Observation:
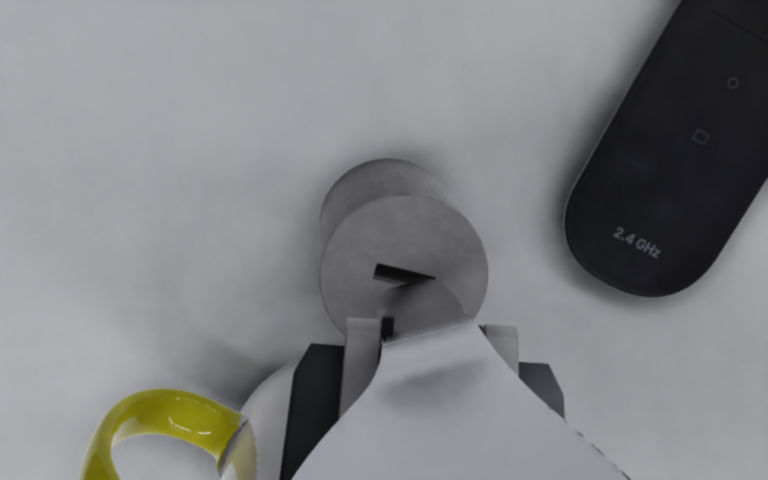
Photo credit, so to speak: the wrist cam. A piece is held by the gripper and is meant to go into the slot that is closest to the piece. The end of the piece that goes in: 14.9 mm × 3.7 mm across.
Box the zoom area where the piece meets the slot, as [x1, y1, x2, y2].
[300, 210, 500, 410]
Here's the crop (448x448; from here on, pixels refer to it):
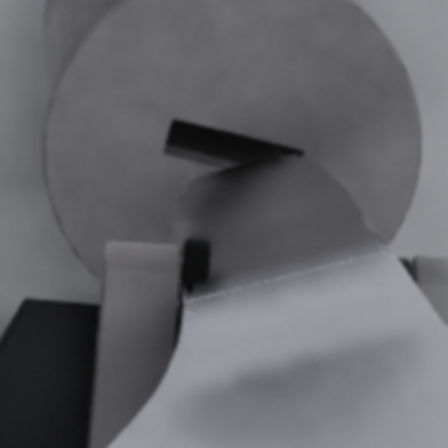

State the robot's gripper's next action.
Tilt the piece's back end 14 degrees to the far side, pivoting on its leading end. Roll it 29 degrees clockwise, as seen from its back end. Shift the piece 3.0 mm to the near side. Then slide it straight in.

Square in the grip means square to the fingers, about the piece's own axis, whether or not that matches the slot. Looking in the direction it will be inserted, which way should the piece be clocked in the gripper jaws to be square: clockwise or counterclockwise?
Clockwise

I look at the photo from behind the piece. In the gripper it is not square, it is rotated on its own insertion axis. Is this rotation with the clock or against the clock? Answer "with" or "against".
against
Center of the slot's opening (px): (233, 152)
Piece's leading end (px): (244, 179)
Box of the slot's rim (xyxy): [162, 118, 304, 186]
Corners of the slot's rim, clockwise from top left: (172, 118), (304, 150), (294, 186), (162, 154)
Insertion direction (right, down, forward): [-0.07, -0.24, 0.97]
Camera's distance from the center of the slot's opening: 23.5 cm
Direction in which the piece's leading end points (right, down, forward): [0.01, -0.01, 1.00]
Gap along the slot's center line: 1.3 mm
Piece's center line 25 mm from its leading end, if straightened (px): (268, 251)
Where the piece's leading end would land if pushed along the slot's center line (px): (243, 176)
